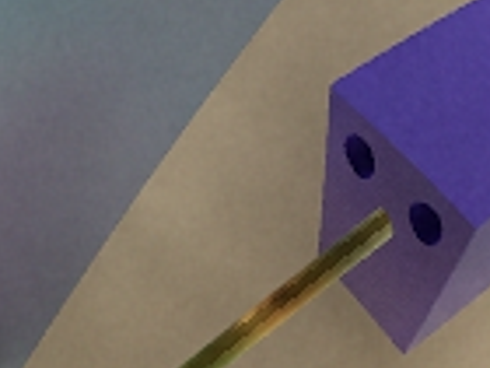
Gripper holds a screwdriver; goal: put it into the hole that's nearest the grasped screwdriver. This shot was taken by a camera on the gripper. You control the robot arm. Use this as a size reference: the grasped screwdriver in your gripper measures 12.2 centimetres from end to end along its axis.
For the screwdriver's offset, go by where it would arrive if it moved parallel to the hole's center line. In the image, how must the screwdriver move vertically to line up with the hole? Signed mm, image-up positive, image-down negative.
-3.0 mm
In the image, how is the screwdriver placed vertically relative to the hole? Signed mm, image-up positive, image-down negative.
+3.0 mm
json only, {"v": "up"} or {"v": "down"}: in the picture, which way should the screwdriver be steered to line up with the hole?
{"v": "down"}
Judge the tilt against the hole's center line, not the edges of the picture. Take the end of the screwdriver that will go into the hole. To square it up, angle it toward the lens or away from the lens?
Away from the lens
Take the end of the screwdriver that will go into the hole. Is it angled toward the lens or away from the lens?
Toward the lens
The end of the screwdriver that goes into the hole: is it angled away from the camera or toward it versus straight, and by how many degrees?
Toward the camera, 7°
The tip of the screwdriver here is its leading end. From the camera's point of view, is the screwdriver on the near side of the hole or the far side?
The far side.
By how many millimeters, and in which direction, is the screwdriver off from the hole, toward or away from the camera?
1.7 mm away from the camera
